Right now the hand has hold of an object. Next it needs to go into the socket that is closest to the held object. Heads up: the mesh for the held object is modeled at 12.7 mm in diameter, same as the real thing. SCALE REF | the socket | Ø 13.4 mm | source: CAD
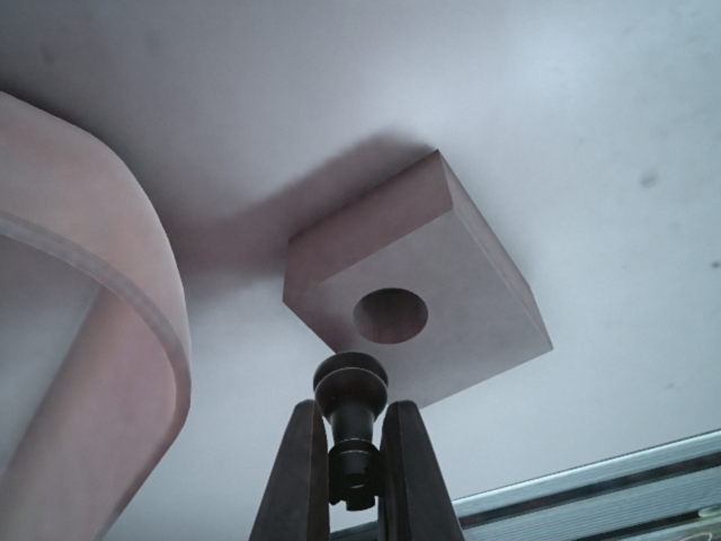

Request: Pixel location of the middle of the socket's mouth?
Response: [390, 317]
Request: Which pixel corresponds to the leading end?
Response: [350, 378]
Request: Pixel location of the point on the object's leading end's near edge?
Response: [347, 349]
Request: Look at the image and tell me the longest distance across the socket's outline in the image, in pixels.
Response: 76
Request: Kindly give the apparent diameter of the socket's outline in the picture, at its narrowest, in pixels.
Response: 56
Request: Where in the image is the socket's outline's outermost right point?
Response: [428, 314]
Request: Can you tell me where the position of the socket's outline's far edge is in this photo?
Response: [391, 344]
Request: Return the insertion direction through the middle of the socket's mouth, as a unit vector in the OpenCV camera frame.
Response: [-0.03, -0.62, 0.78]
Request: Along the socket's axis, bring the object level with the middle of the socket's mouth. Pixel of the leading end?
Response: [349, 341]
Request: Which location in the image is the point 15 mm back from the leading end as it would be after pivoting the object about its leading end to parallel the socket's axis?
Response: [352, 453]
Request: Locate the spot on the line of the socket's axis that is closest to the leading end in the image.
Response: [393, 352]
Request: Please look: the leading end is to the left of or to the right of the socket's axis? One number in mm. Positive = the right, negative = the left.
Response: -7
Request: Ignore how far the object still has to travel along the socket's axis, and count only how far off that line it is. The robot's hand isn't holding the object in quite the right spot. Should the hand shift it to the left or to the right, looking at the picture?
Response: It should shift it to the right.
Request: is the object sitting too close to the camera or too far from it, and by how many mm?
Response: too far from the camera, 5 mm
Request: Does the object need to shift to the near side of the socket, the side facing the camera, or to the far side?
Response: near
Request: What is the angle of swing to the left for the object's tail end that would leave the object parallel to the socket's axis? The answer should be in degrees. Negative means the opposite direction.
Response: 1
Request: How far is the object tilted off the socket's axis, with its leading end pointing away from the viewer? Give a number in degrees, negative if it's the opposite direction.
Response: 4
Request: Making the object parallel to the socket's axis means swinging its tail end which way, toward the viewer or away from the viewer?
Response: away
